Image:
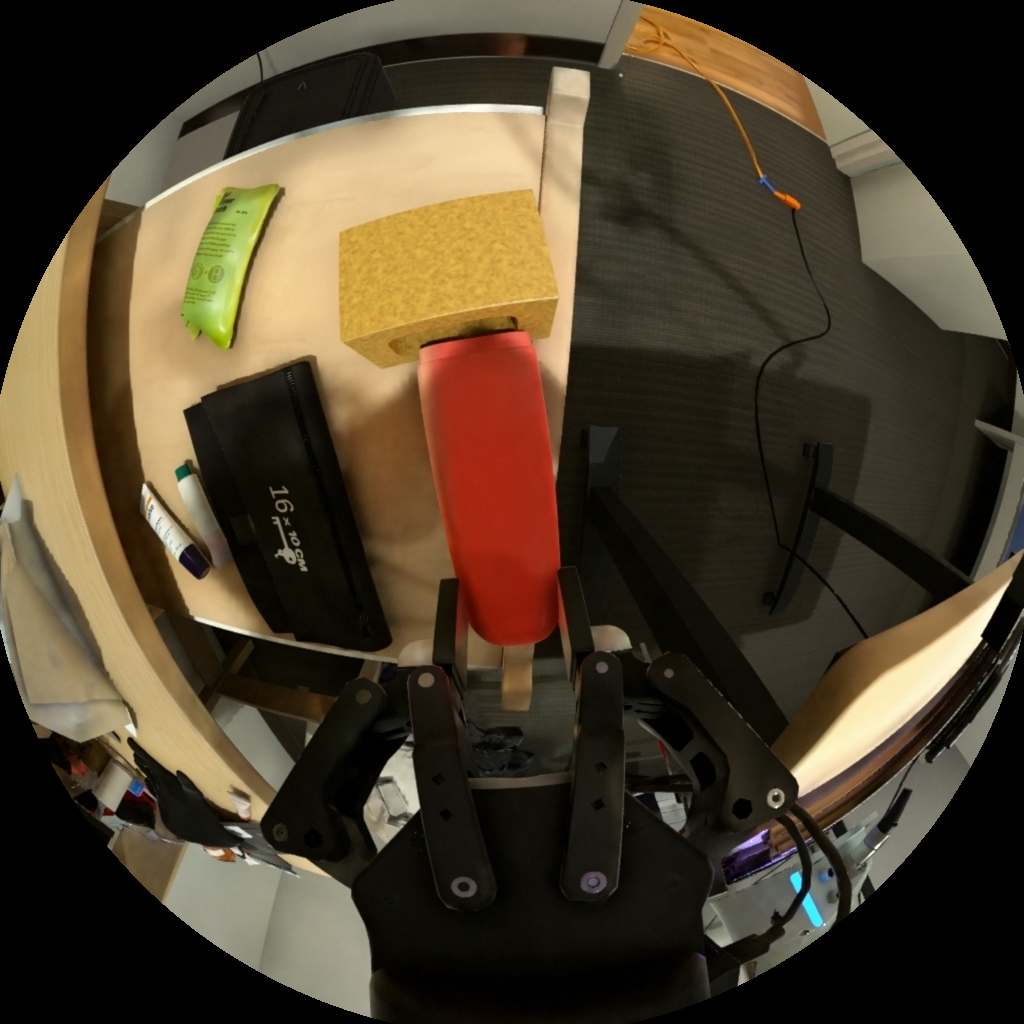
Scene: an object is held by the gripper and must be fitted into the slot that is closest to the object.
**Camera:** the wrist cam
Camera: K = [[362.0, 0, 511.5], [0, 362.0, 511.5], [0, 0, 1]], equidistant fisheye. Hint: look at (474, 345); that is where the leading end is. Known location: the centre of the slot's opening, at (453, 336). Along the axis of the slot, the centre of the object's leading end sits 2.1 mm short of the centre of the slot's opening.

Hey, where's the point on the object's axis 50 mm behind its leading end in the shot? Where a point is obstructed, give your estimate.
(493, 474)
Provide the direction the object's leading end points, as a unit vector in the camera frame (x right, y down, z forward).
[-0.15, -0.98, -0.11]
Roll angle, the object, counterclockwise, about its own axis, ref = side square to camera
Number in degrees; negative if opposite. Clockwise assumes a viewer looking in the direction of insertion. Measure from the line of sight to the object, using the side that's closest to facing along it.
+3.7
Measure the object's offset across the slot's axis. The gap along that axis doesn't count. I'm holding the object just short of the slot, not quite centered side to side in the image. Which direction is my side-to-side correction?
Leftward.
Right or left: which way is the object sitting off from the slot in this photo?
right
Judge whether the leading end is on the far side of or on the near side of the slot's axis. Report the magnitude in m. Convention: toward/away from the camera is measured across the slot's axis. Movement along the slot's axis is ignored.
Far side, 0.0076 m
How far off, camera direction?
7.6 mm too far from the camera.
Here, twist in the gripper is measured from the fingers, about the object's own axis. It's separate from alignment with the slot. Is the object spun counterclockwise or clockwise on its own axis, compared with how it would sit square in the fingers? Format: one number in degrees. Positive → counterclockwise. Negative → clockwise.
+1.1
